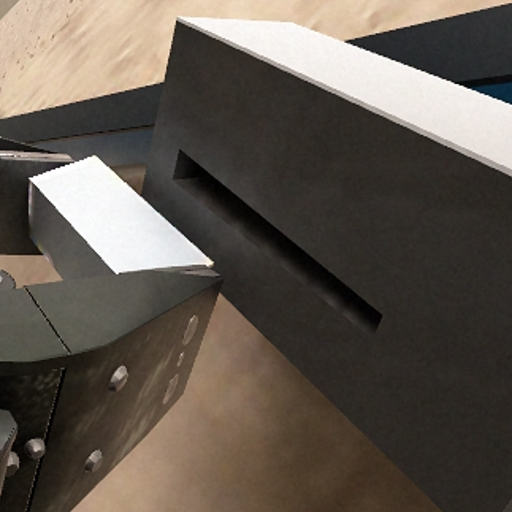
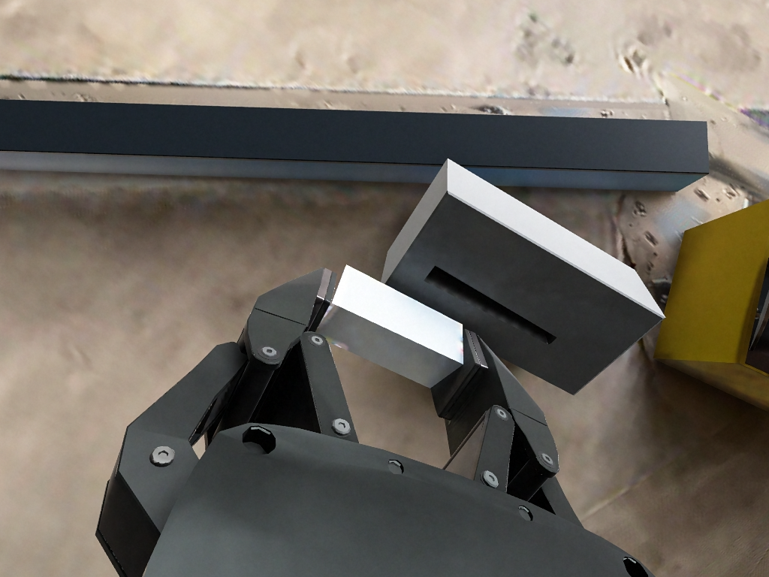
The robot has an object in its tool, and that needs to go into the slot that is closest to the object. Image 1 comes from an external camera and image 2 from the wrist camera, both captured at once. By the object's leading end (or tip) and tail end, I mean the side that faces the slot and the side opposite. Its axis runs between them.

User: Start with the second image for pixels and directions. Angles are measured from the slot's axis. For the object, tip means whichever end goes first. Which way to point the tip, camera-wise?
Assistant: Away from the camera.
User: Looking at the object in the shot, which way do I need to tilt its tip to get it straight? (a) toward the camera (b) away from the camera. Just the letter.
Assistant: b
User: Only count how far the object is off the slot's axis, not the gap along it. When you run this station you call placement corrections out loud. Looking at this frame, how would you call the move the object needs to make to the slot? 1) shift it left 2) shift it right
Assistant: 2
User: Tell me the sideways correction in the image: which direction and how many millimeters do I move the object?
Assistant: Right, 30.9 mm
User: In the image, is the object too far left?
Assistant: Yes
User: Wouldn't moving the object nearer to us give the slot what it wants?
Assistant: No
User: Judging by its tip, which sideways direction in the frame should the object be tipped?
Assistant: Left
